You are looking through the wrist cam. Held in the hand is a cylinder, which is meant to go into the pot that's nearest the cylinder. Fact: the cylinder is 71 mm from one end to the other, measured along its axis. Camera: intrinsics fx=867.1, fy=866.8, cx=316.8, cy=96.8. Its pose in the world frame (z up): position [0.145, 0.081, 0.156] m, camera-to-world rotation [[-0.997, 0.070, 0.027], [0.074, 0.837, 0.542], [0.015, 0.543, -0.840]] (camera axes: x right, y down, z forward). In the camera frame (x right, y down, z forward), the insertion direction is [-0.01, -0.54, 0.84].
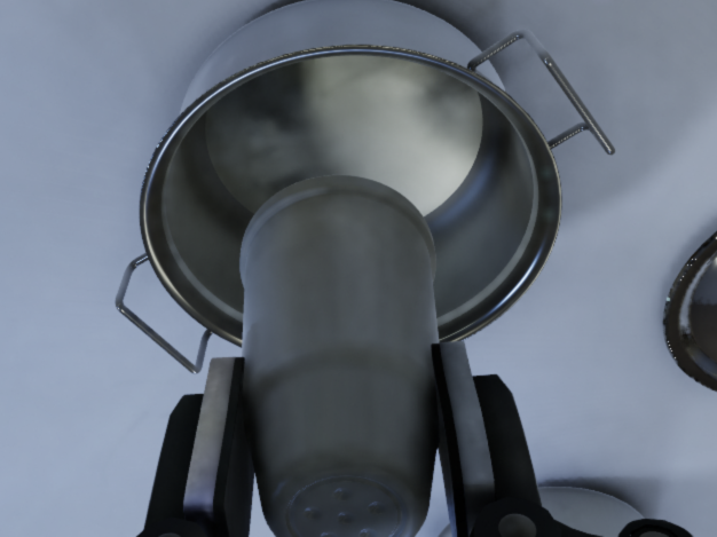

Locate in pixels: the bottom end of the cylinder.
x=337, y=255

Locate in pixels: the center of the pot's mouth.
x=350, y=227

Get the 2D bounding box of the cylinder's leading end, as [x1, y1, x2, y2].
[241, 172, 433, 329]

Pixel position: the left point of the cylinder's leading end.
x=241, y=259

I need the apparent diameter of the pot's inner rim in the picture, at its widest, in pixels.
403

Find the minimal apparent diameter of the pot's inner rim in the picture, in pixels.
306

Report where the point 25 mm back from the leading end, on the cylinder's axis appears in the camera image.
x=339, y=326

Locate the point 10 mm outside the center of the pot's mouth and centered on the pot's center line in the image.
x=352, y=257

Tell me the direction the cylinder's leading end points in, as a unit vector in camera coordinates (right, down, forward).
[0.00, -0.44, 0.90]

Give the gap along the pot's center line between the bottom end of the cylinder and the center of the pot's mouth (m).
0.0035

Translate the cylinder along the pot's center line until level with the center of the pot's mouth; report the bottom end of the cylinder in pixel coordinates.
x=337, y=244

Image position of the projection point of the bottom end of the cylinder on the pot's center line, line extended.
x=351, y=237

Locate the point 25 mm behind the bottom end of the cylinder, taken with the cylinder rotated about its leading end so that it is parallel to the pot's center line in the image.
x=341, y=336

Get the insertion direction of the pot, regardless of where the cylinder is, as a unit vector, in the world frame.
[0.00, 0.00, -1.00]

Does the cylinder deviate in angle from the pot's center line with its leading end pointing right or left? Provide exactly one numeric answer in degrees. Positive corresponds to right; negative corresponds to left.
0.5

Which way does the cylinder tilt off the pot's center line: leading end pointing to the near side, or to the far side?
far side

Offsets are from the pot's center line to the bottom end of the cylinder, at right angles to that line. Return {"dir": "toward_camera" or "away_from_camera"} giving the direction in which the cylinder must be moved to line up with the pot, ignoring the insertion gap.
{"dir": "toward_camera"}

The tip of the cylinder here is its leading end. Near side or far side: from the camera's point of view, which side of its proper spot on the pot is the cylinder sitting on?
Far side

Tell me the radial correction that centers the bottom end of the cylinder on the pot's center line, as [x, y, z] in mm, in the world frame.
[-3.6, -5.1, 0.0]

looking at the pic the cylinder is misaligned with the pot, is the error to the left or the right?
to the left

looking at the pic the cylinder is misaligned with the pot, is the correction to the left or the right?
to the right

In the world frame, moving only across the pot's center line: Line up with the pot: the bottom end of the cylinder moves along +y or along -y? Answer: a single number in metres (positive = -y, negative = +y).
0.0051

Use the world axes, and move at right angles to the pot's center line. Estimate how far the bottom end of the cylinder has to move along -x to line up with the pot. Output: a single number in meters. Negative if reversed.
0.0036

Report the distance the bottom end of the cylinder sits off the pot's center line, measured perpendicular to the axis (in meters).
0.0063

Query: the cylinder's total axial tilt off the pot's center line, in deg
6.7
